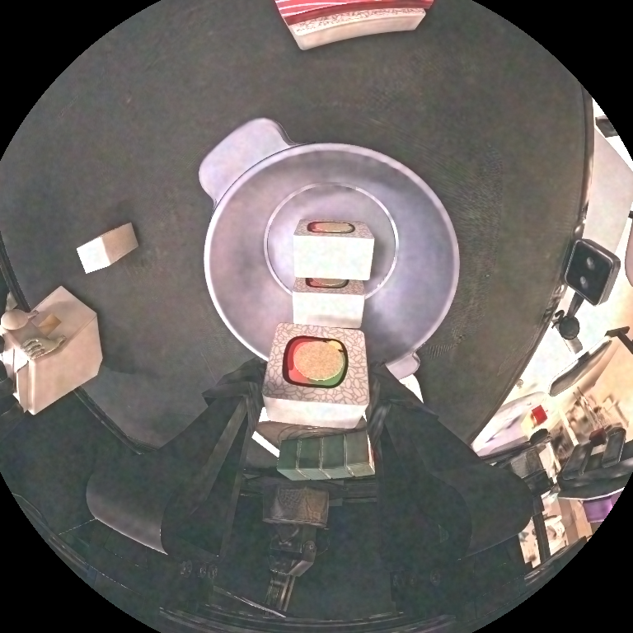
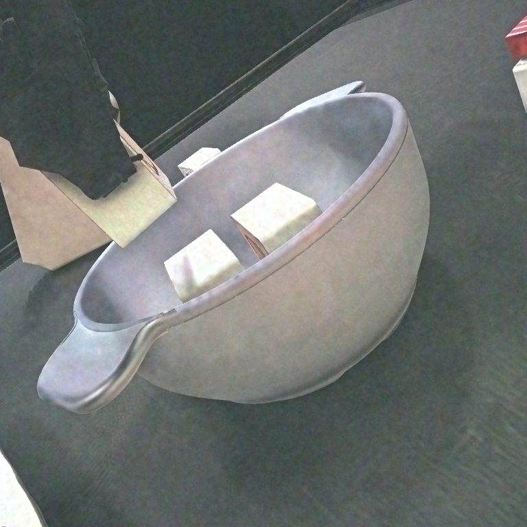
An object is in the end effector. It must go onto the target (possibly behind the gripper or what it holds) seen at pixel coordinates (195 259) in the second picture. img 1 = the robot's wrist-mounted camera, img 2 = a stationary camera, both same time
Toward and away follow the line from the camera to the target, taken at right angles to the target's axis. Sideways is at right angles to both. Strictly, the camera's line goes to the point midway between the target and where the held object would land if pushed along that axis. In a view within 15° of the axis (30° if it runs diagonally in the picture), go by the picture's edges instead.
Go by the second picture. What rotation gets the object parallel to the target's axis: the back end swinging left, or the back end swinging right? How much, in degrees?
7° right
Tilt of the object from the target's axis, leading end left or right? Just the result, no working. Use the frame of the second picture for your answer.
Right
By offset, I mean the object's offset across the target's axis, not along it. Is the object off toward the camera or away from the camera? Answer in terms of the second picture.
away from the camera
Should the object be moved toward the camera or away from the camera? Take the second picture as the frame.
toward the camera
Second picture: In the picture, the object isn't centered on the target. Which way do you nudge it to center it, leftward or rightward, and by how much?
Leftward, 8.8 mm
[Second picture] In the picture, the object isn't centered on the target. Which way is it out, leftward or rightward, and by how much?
Rightward, 8.8 mm
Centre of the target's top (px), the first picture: [328, 311]
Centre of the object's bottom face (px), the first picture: [322, 303]
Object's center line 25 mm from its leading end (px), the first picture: [318, 342]
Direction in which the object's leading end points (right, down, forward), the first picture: [0.07, -0.67, 0.74]
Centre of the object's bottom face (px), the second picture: [204, 226]
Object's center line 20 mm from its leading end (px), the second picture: [163, 181]
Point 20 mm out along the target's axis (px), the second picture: [159, 211]
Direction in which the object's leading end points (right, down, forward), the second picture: [0.61, 0.67, 0.42]
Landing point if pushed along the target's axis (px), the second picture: [215, 240]
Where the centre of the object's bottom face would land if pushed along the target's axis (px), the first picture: [322, 296]
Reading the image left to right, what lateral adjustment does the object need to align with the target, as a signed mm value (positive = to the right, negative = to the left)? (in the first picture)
+3.6 mm
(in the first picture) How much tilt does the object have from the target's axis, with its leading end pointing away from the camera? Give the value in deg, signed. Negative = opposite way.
-7
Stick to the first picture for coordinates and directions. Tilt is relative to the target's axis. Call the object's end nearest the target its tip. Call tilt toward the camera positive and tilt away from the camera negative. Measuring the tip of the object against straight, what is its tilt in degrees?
+7°
